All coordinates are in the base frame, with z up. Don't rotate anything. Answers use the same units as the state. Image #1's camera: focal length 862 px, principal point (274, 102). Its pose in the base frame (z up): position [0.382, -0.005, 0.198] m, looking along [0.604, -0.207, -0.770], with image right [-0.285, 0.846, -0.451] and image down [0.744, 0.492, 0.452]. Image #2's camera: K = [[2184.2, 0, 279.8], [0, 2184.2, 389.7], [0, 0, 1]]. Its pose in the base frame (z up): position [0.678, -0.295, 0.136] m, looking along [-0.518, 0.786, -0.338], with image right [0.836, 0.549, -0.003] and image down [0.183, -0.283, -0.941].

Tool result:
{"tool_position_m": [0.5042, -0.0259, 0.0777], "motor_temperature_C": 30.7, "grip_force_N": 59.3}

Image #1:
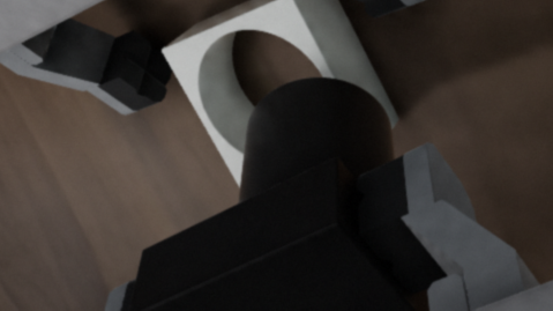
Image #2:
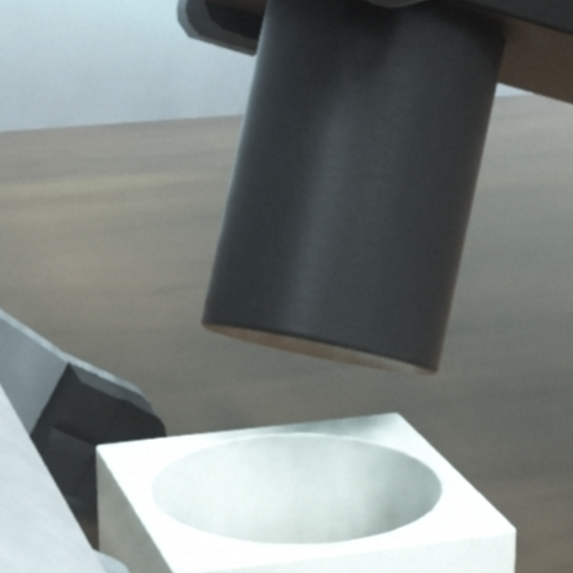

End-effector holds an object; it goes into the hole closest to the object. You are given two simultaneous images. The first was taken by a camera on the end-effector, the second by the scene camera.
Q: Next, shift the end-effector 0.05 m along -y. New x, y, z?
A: [0.5042, -0.0759, 0.0777]

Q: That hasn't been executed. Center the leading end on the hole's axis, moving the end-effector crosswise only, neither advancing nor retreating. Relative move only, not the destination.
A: [0.0091, -0.0202, 0.0000]
